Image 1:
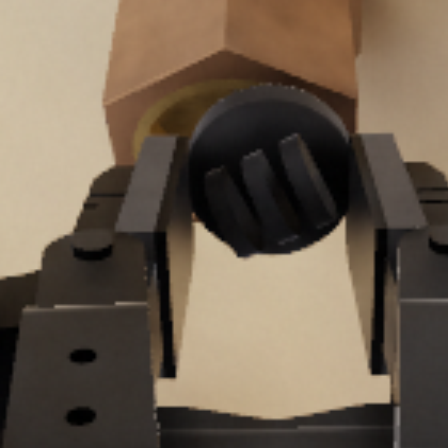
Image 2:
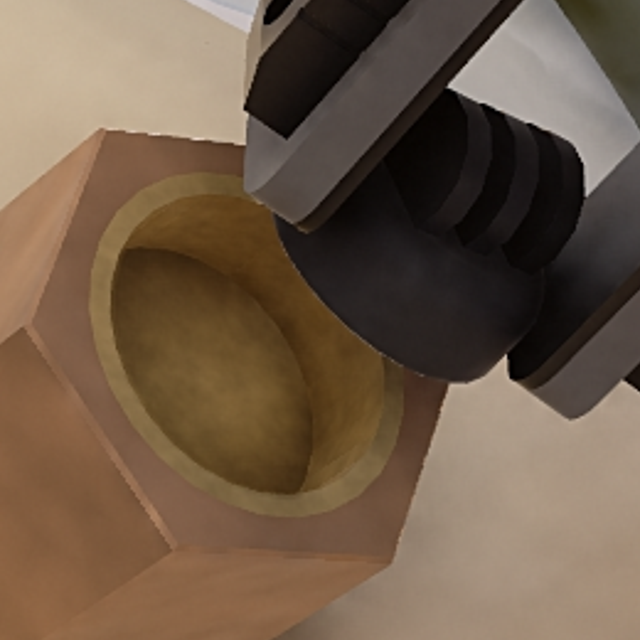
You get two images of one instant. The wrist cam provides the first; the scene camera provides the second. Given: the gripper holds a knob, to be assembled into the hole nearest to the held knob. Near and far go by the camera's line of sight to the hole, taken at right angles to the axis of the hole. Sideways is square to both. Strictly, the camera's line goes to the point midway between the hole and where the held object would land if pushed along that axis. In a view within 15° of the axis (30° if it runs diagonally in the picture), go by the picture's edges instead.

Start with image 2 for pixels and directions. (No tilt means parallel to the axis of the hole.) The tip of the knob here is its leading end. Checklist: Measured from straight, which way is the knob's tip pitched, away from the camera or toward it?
The tip is pitched 22° toward the camera.

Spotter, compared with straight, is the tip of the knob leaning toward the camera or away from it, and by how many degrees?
Toward the camera, 22°

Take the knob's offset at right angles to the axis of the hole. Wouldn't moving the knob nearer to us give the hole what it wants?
Yes

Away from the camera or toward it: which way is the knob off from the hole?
away

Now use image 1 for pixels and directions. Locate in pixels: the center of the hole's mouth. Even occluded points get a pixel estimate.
[233, 152]

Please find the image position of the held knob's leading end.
[270, 160]

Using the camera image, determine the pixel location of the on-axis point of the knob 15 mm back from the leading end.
[271, 200]

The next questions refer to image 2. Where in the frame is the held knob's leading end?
[379, 279]

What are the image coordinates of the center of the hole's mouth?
[249, 342]

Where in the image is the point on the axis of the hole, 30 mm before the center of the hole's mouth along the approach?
[431, 211]

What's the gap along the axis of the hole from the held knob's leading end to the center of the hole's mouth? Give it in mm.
9 mm

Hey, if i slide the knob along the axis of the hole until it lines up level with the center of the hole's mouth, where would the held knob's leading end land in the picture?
[326, 317]

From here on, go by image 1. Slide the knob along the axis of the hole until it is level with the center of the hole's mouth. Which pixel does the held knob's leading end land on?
[269, 120]

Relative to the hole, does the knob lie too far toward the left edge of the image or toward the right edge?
It lies too far toward the right edge.

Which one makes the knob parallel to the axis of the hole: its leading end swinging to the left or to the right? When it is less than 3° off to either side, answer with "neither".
neither

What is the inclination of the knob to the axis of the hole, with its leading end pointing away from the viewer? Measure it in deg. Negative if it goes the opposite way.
24

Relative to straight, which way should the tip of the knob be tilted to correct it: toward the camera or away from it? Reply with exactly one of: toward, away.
toward

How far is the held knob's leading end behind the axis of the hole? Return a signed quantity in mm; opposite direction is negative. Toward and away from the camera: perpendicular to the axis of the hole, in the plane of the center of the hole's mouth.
-8

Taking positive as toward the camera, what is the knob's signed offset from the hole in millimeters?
+8 mm
